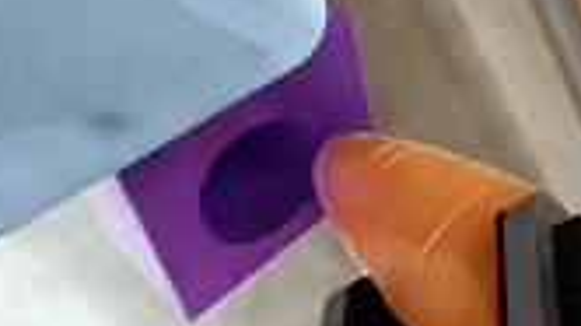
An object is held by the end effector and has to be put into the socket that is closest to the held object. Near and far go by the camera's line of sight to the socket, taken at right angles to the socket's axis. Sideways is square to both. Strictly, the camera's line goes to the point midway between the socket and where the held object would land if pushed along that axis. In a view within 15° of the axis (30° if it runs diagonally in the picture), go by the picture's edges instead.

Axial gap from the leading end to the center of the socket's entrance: 0.3 mm
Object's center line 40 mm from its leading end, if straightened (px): (479, 267)
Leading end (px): (325, 152)
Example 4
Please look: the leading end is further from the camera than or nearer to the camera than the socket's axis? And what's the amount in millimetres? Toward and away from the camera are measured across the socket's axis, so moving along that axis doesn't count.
Further, 8.5 mm
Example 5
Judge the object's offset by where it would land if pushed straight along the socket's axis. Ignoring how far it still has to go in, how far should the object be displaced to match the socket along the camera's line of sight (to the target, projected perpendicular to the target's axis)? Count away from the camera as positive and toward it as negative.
-8.5 mm
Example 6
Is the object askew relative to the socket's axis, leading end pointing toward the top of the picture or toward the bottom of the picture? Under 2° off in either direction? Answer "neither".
neither
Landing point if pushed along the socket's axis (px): (324, 152)
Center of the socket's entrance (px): (264, 181)
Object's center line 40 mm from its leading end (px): (479, 265)
